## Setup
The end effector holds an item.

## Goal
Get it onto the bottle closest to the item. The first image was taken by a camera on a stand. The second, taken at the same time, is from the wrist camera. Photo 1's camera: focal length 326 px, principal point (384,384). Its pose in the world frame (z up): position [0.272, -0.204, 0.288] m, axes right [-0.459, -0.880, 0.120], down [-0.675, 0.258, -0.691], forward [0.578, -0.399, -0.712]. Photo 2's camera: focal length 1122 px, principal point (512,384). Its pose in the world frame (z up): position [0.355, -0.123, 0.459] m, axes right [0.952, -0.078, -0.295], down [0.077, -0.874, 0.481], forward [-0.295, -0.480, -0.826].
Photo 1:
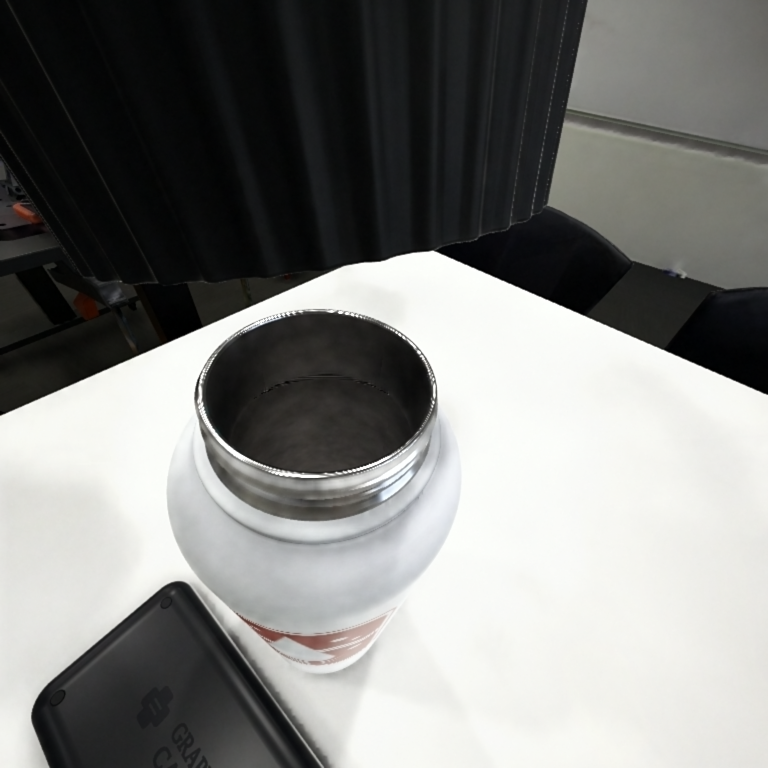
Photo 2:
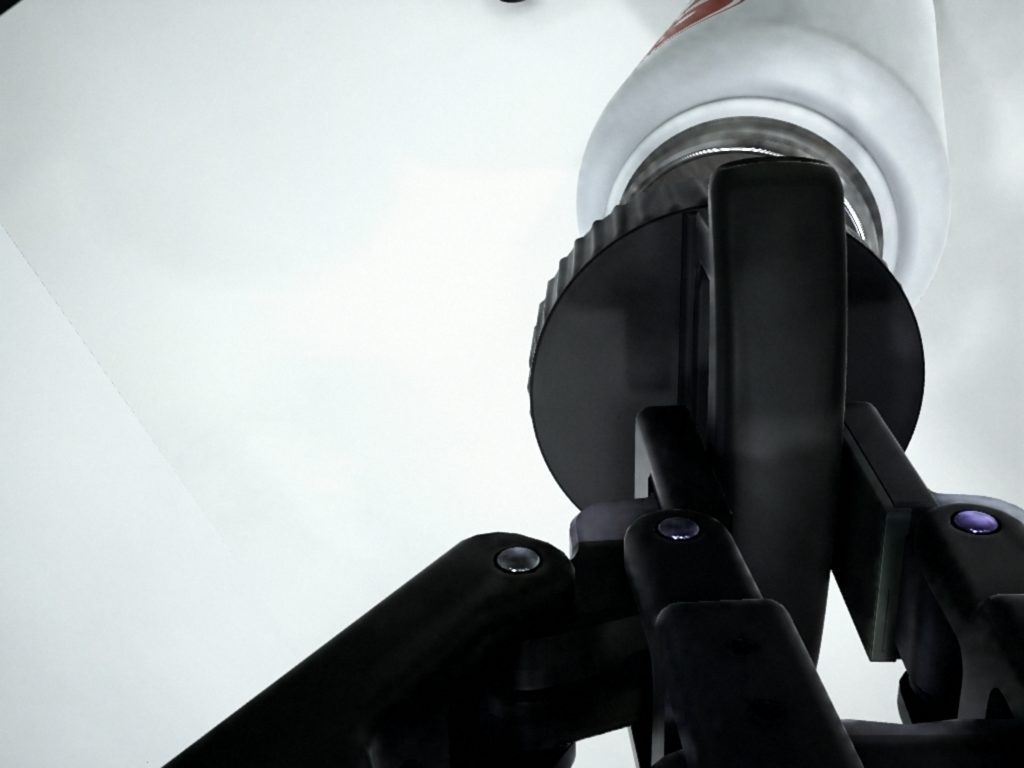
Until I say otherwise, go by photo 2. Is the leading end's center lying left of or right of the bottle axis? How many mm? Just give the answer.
left, 0.2 mm
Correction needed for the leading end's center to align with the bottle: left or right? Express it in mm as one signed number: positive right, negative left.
0.2
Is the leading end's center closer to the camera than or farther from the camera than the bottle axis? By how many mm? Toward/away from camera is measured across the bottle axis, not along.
farther, 0.3 mm
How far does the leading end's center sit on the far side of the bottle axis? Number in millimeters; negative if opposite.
0.3
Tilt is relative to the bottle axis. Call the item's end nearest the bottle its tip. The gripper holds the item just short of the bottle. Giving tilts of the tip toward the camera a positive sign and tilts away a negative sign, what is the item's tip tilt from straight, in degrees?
-10°
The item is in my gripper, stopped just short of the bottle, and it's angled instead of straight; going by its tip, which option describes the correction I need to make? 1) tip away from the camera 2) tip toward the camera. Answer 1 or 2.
2
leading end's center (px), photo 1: (323,218)
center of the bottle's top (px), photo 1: (324,372)
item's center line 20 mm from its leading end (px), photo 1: (292,52)
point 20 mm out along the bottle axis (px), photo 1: (323,302)
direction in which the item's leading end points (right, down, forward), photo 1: [0.10, 0.82, 0.57]
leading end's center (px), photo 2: (709,349)
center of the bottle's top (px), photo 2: (735,273)
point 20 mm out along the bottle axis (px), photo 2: (722,312)
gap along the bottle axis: 36.5 mm
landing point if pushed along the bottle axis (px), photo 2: (733,274)
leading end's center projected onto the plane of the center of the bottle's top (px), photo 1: (325,373)
